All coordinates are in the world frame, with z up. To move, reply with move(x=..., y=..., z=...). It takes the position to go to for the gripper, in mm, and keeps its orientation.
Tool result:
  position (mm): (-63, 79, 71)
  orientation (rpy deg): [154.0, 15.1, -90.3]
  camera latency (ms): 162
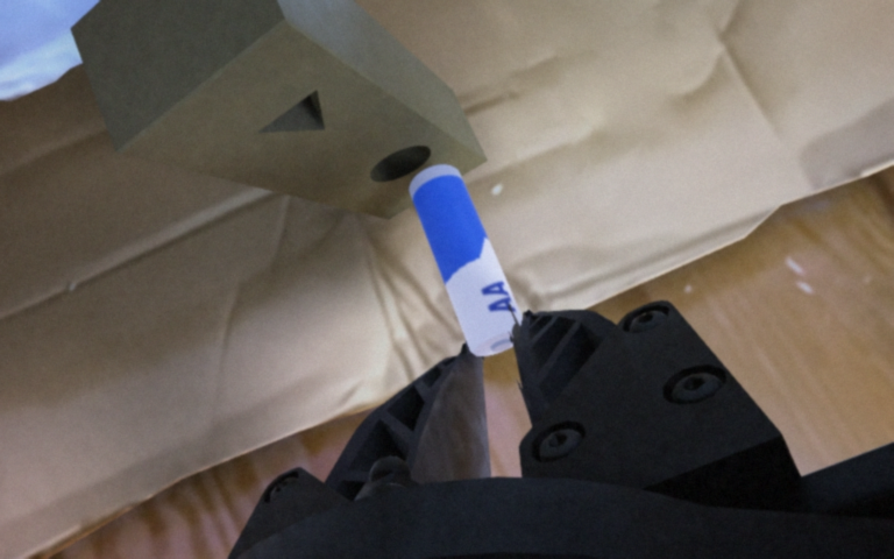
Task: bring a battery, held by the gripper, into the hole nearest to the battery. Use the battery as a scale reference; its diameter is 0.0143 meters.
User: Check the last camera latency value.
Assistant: 162 ms
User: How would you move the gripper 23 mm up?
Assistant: move(x=-63, y=79, z=94)
